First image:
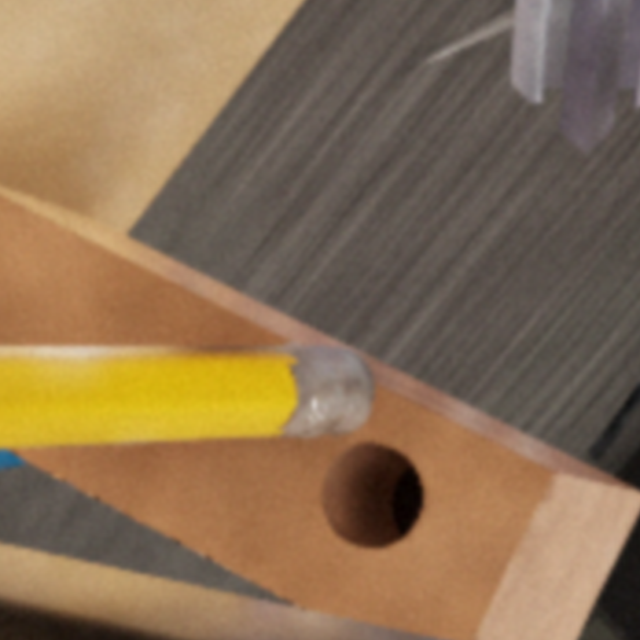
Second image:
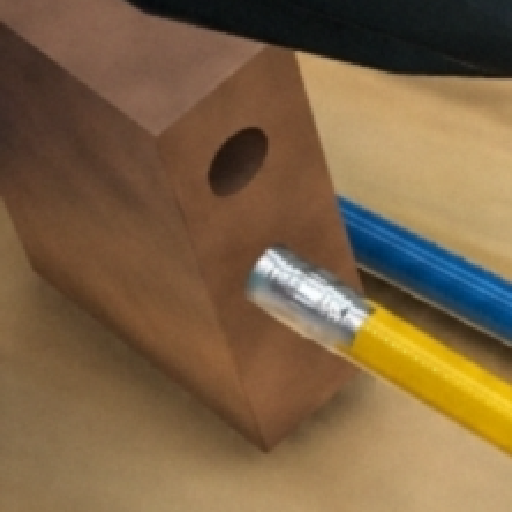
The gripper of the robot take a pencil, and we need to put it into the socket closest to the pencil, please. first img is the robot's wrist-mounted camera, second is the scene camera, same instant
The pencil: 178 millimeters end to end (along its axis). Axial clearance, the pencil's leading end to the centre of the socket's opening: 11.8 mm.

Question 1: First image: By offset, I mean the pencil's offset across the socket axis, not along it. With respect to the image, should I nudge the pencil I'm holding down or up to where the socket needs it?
down
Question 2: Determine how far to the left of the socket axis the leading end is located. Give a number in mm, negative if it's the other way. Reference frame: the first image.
0.2
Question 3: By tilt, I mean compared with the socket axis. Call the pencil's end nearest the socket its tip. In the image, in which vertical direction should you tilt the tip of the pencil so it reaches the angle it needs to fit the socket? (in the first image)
Down
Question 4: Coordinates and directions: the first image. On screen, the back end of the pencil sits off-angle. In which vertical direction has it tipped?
Down
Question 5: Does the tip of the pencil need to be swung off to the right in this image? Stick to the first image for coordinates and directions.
No.
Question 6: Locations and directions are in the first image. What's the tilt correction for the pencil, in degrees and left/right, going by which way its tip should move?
11° left
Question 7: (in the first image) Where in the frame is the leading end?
(334, 390)
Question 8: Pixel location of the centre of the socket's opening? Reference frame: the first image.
(372, 495)
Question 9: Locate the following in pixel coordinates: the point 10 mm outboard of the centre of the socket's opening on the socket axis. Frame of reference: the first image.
(344, 490)
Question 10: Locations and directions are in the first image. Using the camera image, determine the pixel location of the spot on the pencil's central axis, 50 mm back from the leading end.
(38, 397)
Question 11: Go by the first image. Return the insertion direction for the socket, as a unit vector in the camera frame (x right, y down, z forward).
[0.38, 0.13, 0.92]
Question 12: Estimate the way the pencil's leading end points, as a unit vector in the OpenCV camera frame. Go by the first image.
[0.55, 0.05, 0.83]
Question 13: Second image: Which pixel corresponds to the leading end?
(265, 272)
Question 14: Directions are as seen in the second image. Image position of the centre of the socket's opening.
(237, 162)
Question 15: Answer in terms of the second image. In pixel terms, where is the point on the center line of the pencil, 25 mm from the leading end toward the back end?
(437, 377)
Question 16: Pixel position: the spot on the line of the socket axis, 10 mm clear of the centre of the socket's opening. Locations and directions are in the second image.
(294, 204)
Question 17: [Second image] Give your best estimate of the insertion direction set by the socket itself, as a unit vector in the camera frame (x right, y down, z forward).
[-0.73, -0.53, 0.43]
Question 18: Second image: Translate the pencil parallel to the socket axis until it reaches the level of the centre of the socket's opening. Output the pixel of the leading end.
(198, 222)
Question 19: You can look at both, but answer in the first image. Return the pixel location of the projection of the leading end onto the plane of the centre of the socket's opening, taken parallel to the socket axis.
(367, 399)
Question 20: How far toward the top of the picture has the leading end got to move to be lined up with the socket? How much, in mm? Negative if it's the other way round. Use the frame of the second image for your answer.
8.5
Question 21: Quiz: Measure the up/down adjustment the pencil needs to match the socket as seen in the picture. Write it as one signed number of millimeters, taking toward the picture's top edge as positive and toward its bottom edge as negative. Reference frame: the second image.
+8.5 mm
